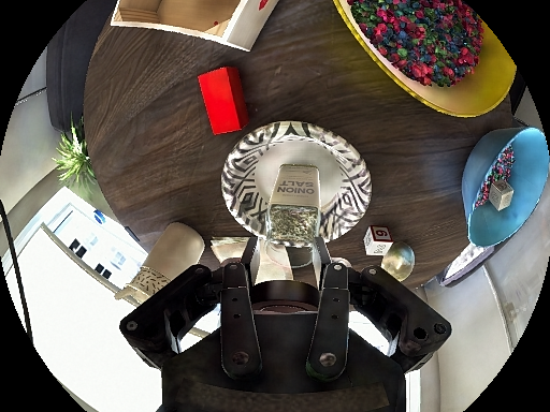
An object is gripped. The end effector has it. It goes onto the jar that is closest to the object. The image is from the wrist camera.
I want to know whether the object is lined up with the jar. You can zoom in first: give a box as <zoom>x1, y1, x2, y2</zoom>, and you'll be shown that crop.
<zoom>200, 210, 340, 350</zoom>
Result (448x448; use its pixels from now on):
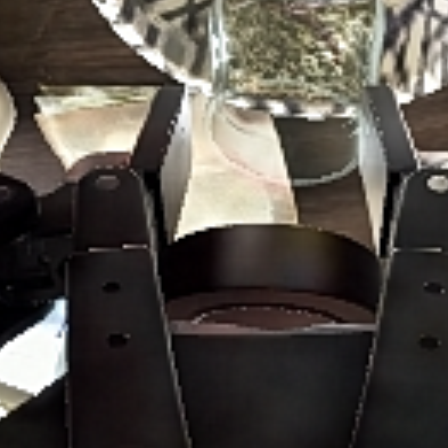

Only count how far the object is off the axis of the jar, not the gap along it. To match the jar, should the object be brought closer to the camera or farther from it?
Closer

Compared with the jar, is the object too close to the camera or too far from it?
Too far

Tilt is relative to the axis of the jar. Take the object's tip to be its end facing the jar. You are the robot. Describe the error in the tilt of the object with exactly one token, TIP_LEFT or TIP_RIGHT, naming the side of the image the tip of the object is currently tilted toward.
TIP_LEFT

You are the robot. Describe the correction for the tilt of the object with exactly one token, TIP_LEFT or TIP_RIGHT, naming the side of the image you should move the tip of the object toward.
TIP_RIGHT
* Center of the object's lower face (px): (269, 276)
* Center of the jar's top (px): (285, 137)
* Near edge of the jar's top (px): (293, 79)
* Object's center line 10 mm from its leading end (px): (267, 322)
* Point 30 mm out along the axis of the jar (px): (268, 256)
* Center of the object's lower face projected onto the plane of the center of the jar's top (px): (288, 144)
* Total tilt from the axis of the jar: 5°
